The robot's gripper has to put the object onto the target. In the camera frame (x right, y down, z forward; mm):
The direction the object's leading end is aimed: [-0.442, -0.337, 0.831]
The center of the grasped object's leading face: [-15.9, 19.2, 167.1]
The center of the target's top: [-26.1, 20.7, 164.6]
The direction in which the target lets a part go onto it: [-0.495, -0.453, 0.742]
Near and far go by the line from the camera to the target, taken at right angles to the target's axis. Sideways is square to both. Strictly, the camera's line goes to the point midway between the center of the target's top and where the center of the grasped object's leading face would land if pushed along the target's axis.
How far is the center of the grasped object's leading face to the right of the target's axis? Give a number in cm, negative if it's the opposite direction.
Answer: 0.94

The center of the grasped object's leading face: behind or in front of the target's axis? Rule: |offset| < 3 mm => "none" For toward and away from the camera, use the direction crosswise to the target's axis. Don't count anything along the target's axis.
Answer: Behind

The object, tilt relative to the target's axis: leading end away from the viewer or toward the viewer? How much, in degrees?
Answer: 9° away
